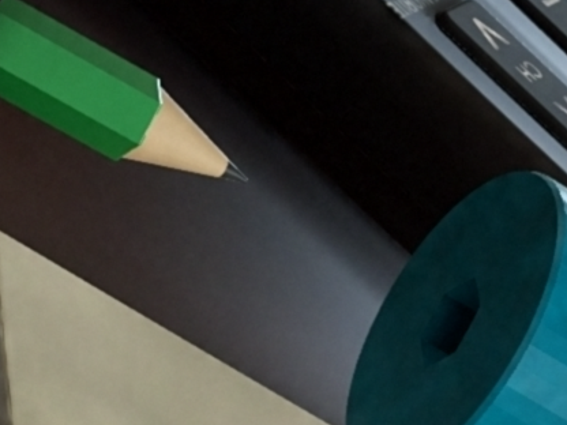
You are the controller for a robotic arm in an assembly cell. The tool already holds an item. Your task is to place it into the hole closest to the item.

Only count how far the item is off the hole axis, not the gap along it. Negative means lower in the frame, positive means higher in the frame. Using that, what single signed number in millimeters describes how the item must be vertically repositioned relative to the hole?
-1.6 mm
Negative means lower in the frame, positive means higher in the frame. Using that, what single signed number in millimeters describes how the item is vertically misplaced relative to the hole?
+1.6 mm
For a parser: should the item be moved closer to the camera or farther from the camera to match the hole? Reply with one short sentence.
It should be moved farther from the camera.
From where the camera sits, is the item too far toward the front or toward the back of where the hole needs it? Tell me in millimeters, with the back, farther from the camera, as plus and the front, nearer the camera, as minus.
-0.6 mm
